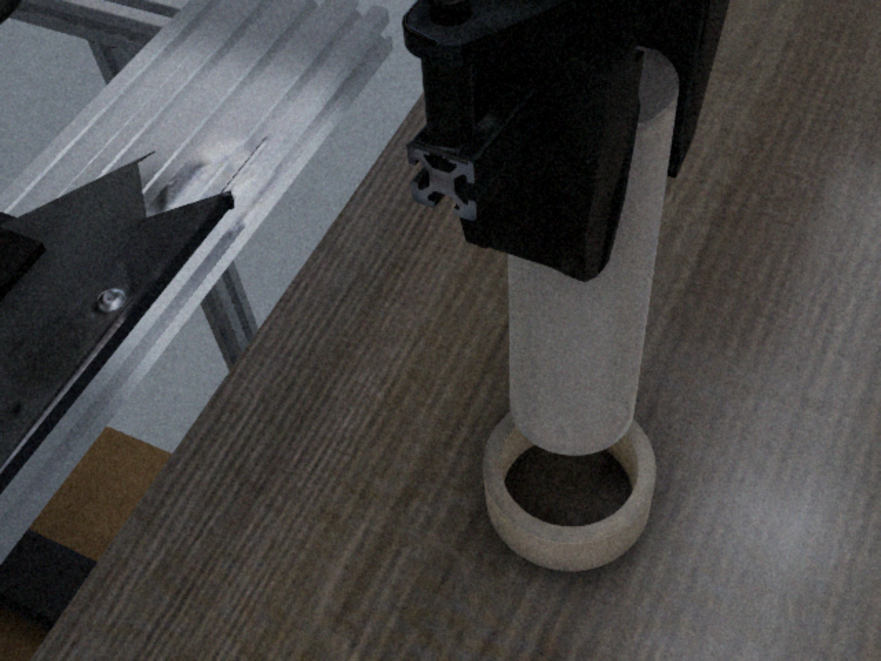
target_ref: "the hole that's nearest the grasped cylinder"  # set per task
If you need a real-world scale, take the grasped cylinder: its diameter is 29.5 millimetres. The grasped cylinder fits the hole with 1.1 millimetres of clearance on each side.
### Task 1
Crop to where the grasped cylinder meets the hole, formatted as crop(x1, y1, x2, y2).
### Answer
crop(390, 180, 840, 630)
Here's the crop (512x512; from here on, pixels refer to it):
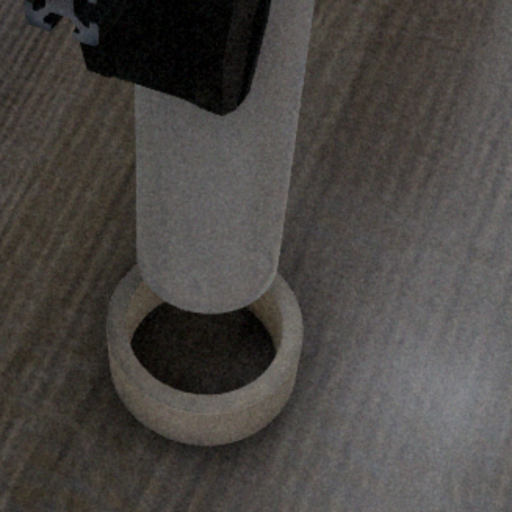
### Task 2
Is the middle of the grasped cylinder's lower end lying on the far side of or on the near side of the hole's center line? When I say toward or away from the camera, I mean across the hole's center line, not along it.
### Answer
Far side
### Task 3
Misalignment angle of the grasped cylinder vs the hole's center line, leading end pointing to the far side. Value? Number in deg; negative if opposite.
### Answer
-5
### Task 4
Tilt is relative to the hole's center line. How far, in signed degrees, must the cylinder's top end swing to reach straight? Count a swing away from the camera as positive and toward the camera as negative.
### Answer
-5°
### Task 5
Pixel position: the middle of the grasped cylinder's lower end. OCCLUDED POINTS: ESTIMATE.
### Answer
(207, 257)
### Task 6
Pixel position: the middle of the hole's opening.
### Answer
(204, 323)
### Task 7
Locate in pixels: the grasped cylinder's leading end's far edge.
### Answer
(209, 203)
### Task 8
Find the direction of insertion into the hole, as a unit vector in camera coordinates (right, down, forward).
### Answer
[0.08, 0.60, 0.80]
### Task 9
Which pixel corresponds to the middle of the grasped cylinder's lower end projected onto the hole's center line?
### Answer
(205, 305)
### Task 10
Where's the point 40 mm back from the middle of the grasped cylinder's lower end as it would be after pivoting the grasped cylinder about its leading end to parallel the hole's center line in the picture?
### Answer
(212, 139)
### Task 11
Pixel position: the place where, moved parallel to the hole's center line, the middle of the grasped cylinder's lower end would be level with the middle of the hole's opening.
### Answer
(206, 275)
